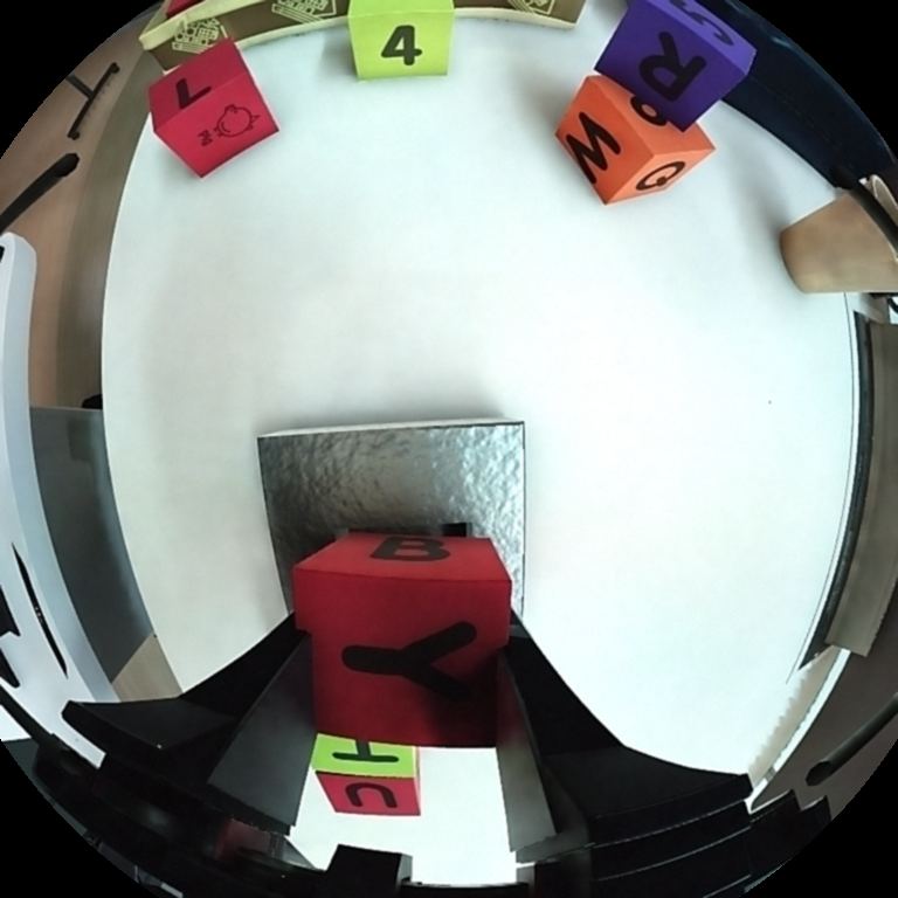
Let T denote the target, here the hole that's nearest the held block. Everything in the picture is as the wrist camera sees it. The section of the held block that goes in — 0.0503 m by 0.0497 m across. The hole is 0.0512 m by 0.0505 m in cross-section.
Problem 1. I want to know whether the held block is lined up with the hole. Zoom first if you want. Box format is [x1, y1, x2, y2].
[160, 440, 520, 800]
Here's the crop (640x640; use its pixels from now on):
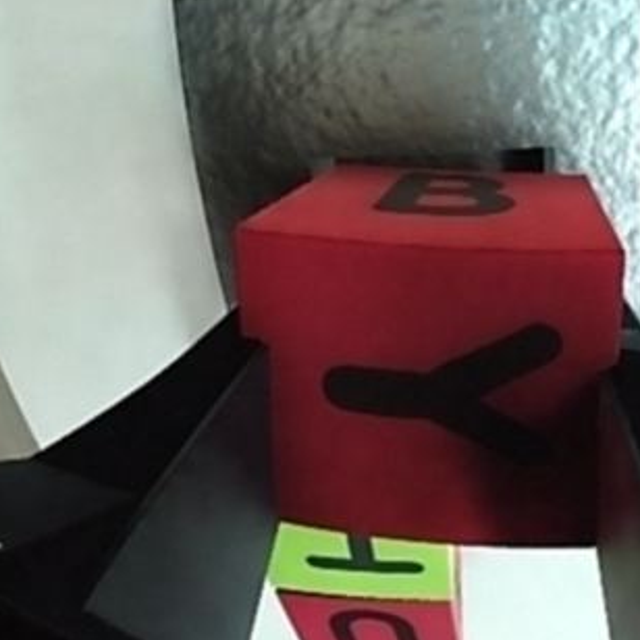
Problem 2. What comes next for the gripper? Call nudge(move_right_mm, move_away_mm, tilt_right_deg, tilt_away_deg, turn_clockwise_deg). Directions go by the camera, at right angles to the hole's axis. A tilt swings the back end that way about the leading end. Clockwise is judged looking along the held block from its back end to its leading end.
nudge(-4.1, -0.6, 5, 10, -5)
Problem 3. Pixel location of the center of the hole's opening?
[440, 261]
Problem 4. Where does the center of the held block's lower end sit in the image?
[459, 287]
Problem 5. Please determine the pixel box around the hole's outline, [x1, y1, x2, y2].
[309, 146, 560, 354]
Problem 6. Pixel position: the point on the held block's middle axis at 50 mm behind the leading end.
[425, 412]
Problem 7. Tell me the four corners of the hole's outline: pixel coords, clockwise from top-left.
[309, 158], [554, 146], [560, 344], [343, 354]
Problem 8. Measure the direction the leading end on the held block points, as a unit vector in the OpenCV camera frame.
[0.01, 0.05, 1.00]
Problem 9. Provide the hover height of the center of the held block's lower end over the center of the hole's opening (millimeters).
9.5 mm
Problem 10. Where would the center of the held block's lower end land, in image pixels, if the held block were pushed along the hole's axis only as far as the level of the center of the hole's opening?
[459, 264]
